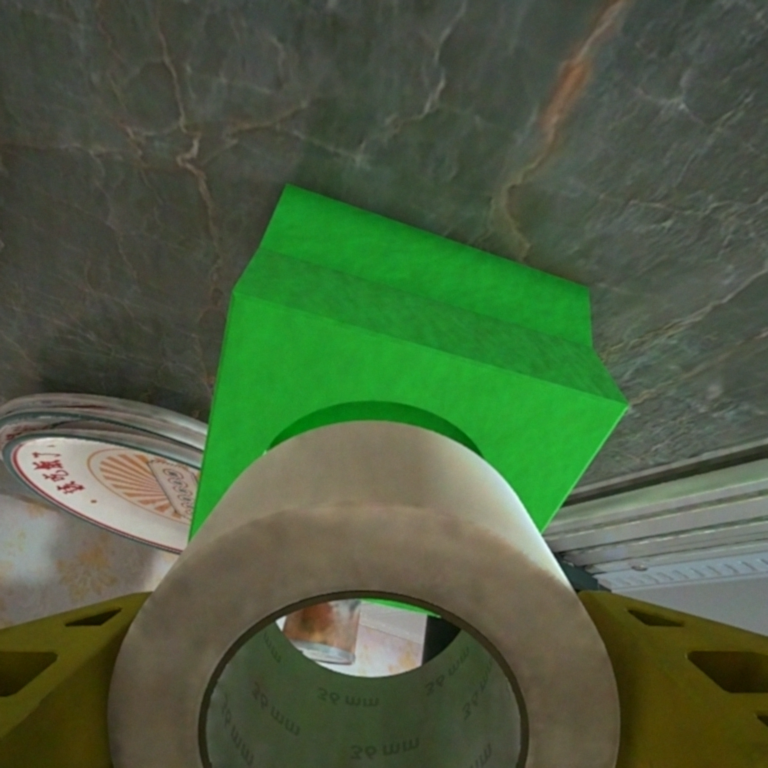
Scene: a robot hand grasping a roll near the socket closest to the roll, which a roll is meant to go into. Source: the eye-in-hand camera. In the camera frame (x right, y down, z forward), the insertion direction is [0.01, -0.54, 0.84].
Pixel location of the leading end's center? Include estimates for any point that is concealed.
(370, 584)

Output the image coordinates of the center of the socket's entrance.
(373, 497)

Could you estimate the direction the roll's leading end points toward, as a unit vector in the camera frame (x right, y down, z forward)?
[0.00, -0.19, 0.98]

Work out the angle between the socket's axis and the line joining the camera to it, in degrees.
44.4°

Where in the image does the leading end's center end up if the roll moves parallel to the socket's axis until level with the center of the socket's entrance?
(376, 439)

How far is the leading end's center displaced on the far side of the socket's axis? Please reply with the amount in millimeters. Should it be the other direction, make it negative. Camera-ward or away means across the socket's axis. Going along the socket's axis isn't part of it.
-21.0

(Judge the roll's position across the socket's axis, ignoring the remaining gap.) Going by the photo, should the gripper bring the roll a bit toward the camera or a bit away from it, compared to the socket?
A bit away from the camera, 21.0 mm.

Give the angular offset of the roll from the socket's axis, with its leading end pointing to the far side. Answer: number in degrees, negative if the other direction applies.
+21.4
